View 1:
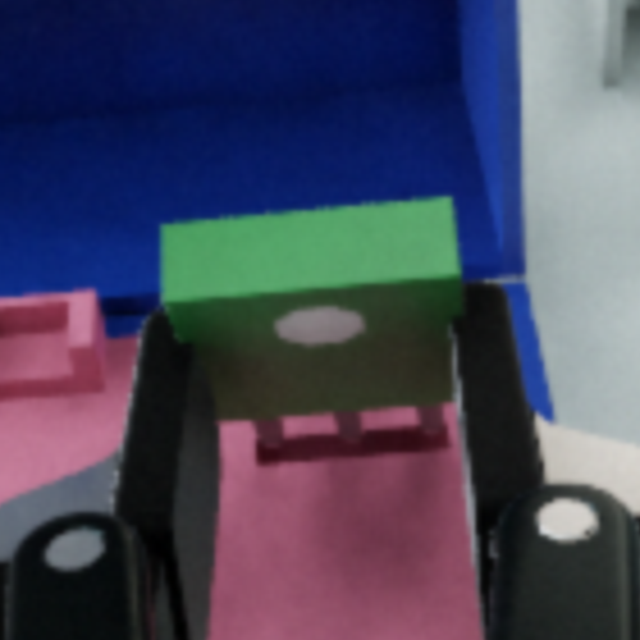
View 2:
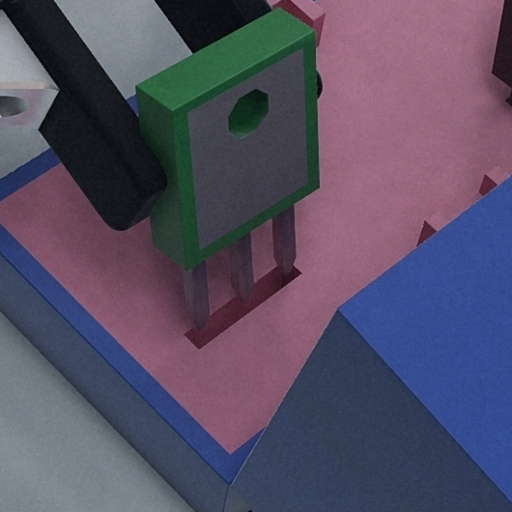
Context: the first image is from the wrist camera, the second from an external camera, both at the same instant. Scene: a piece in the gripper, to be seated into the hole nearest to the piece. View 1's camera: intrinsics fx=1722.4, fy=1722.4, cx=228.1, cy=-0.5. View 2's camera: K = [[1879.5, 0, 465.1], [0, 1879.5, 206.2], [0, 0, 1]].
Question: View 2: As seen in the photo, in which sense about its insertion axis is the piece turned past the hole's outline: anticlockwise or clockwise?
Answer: clockwise
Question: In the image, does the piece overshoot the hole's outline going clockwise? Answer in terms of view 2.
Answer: Yes.
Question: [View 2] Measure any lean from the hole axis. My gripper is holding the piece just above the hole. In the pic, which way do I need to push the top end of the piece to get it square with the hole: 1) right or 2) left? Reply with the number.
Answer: 1
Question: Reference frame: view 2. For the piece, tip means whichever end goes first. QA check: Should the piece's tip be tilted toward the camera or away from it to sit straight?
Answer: The tip should be tilted 12° away from the camera.
